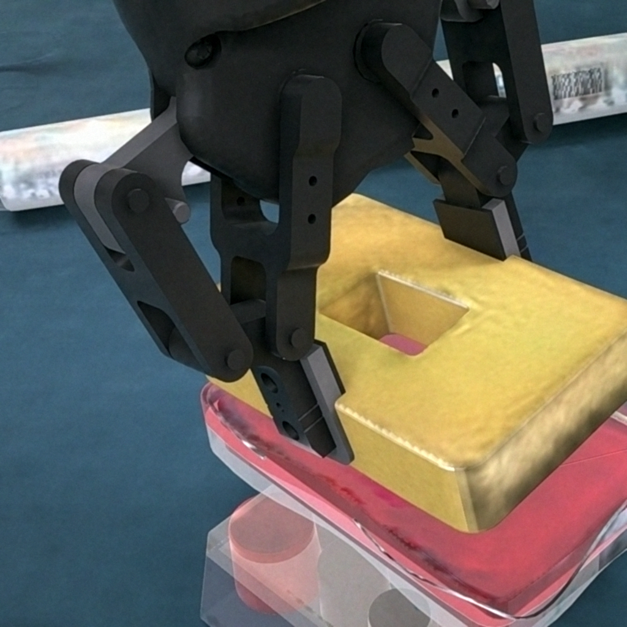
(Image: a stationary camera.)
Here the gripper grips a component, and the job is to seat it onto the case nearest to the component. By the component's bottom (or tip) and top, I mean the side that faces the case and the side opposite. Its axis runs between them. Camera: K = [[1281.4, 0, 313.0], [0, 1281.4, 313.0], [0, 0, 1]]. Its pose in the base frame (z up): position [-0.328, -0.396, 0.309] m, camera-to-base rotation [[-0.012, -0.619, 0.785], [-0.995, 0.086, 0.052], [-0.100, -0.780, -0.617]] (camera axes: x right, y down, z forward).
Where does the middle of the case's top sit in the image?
(427, 411)
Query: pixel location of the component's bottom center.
(412, 376)
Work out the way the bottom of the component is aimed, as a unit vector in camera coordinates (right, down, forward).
[0.23, 0.76, 0.61]
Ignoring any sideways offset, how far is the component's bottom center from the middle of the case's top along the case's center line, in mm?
10.6 mm
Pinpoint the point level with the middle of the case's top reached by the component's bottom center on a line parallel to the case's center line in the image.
(414, 403)
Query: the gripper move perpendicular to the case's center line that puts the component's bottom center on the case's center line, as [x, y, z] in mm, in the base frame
[-4.0, -3.6, 0.0]
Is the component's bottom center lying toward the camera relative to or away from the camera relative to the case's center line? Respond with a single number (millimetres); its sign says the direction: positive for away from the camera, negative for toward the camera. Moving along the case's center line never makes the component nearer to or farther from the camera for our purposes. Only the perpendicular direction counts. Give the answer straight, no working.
3.9
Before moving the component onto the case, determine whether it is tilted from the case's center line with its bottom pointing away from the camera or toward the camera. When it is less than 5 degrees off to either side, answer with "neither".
neither
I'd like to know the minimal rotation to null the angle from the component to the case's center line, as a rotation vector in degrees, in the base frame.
[8, 0, 0]
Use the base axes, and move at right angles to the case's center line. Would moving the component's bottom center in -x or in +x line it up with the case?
-x
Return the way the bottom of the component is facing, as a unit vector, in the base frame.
[0.00, -0.13, -0.99]
